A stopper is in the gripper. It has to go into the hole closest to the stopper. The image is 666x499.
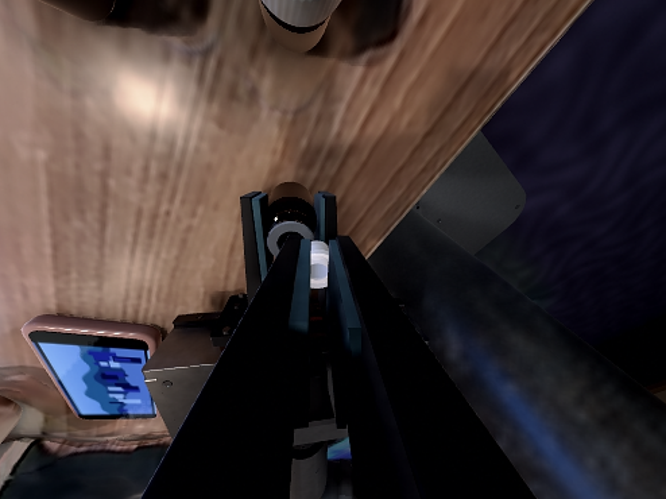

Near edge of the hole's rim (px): (289, 231)
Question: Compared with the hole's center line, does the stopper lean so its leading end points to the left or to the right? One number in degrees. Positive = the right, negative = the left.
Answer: 5.4
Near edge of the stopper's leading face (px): (316, 240)
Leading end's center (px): (316, 250)
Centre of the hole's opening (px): (291, 244)
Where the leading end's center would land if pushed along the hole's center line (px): (316, 246)
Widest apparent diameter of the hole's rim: 28 px
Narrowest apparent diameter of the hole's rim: 23 px
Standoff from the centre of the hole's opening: 0.31 cm
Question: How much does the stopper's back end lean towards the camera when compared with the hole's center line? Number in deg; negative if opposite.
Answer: -3.7
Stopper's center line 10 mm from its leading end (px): (317, 267)
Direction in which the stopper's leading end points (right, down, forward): [-0.04, -0.64, 0.77]
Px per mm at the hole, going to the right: 2.5
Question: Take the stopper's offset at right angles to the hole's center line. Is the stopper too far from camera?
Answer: Yes
